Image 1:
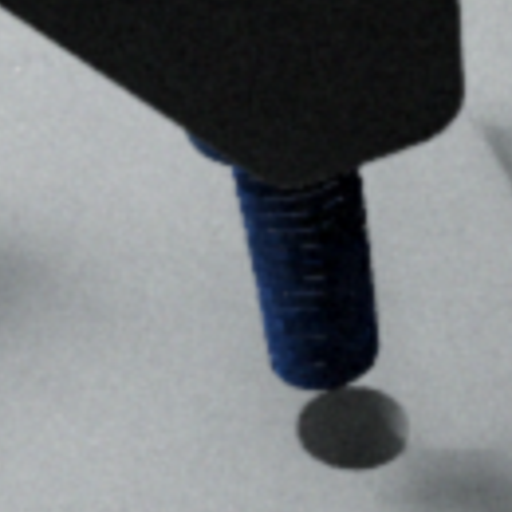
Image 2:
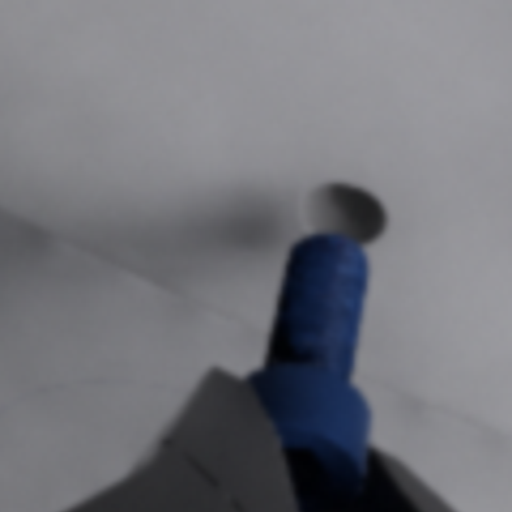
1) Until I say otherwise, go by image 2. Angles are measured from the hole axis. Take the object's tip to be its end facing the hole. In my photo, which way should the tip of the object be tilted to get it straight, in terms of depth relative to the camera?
Toward the camera
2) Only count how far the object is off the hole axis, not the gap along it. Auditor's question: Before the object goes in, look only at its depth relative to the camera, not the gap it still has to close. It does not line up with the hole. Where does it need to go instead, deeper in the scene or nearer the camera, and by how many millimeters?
Deeper in the scene, 2.5 mm
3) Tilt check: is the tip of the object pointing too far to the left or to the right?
left
